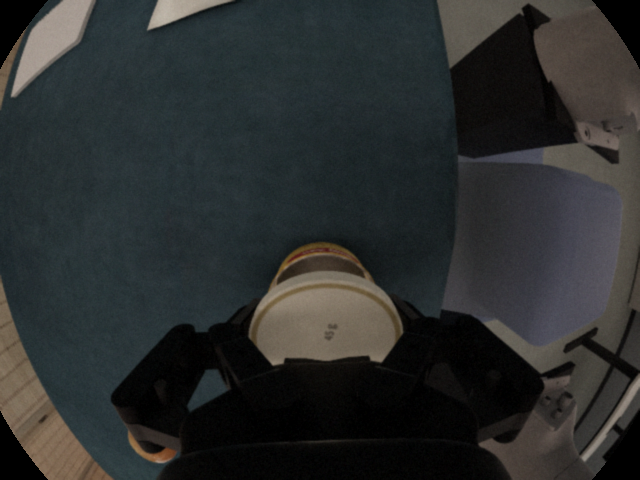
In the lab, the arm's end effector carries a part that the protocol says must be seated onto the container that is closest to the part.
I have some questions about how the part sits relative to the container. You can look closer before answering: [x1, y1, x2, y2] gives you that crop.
[230, 190, 500, 460]
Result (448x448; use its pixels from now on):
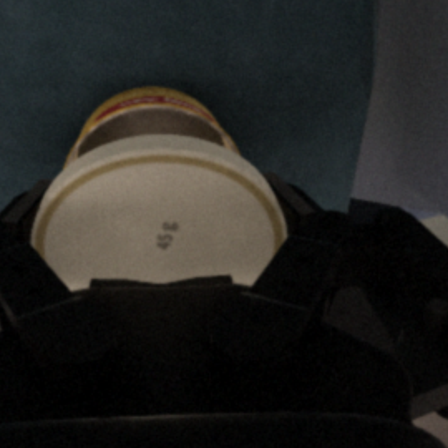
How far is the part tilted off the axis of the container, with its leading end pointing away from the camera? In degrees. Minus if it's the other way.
-8
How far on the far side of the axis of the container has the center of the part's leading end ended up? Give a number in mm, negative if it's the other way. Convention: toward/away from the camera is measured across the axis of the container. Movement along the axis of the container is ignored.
0
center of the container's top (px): (154, 195)
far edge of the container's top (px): (161, 271)
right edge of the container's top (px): (247, 185)
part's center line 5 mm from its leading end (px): (159, 254)
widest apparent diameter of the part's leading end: 243 px
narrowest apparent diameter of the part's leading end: 184 px
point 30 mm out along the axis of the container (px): (158, 235)
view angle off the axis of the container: 26 deg
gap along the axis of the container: 34 mm
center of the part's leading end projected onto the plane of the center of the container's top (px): (154, 196)
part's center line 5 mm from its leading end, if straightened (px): (159, 252)
